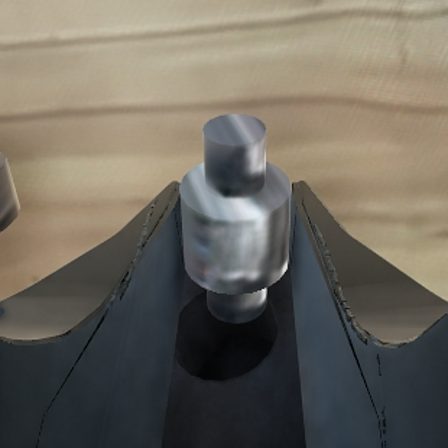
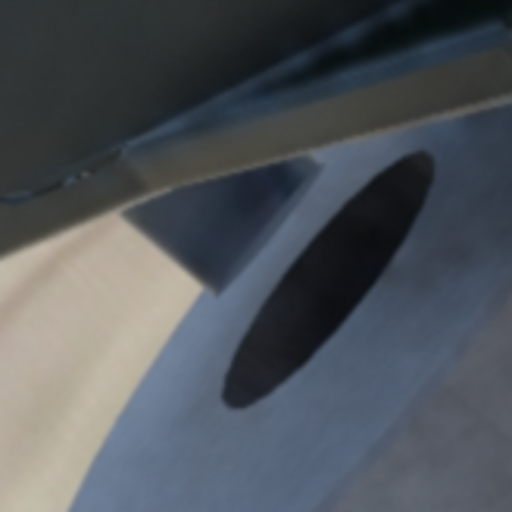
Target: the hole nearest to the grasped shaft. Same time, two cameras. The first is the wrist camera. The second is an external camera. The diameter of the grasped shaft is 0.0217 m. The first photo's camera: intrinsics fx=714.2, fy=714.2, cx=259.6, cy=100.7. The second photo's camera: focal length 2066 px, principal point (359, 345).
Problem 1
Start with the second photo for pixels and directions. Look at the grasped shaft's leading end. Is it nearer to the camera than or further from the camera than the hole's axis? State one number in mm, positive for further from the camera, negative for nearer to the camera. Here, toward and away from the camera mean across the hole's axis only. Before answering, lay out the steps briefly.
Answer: The second photo: leading end at (269, 230), hole at (326, 278)
The first photo: leading end at (236, 301), hole at (224, 329)
Let g be the gap along the axis, d the offset away from the second photo's camera, and s the offset downward in the second photo
s ≈ -0.1 mm
In the second photo it looks 5.5 mm out along the axis: 0.97 g + 0.24 d = 5.5
In the first photo it looks 4.7 mm across the axis (right is positive): 0.9 d - 0.44 s = 4.7
Solving: g = 4.4 mm, d = 5.2 mm
=> 5.2

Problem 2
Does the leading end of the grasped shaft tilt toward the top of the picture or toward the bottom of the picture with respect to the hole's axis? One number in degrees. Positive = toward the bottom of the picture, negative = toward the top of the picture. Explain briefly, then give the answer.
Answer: Leading end at (269, 230)
10 mm back along its center line: (167, 145)
If it were straight, that would be at (166, 146)
The difference has a component of 1.2 px toward the top of the picture
At about 13.47 px/mm, that's 1.2 / 13.47 = 0.1 mm
Its tail end leans asin(0.1 / 10) = 1° that way, so its leading end points toward the bottom of the picture
=> 1

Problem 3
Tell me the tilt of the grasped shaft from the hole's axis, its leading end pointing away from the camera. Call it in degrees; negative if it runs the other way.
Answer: -16
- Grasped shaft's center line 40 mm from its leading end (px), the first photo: (234, 143)
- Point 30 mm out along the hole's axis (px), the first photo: (189, 240)
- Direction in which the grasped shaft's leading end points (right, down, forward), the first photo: [0.00, 0.88, 0.47]
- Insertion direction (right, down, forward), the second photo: [0.75, 0.60, 0.27]
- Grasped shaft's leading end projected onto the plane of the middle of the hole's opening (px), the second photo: (314, 267)
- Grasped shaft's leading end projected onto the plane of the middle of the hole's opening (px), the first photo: (241, 313)
